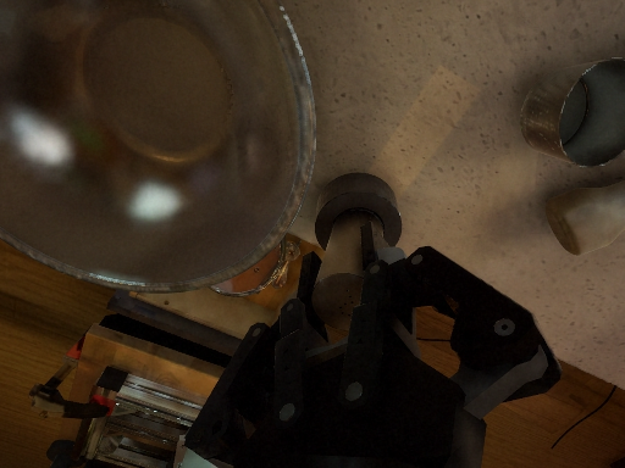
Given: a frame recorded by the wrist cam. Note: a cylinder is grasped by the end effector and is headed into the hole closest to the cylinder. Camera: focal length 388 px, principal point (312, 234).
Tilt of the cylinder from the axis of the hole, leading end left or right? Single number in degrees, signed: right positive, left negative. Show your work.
Leading end at (357, 232)
50 mm back along its center line: (351, 270)
If it were straight, that would be at (361, 282)
The difference has a component of 8.3 px left
At about 1.89 px/mm, that's 8.3 / 1.89 = 4.4 mm
Its back end leans asin(4.4 / 50) = 5° that way, so its leading end points right
Answer: +5

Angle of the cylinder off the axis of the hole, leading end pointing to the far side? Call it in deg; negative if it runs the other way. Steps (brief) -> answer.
Leading end at (357, 232)
50 mm back along its center line: (351, 270)
If it were straight, that would be at (361, 282)
The difference has a component of 11.6 px to the near side
At about 1.45 px/mm, that's 11.6 / 1.45 = 8.0 mm
Its back end leans asin(8.0 / 50) = 9° that way, so its leading end points to the far side
Answer: +9
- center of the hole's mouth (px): (358, 230)
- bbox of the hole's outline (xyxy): [331, 207, 384, 251]
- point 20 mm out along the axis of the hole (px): (359, 247)
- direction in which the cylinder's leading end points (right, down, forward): [0.17, -0.41, 0.89]
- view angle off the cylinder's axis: 25°
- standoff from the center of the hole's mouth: 4.8 mm
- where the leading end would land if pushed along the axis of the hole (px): (357, 228)
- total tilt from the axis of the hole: 11°
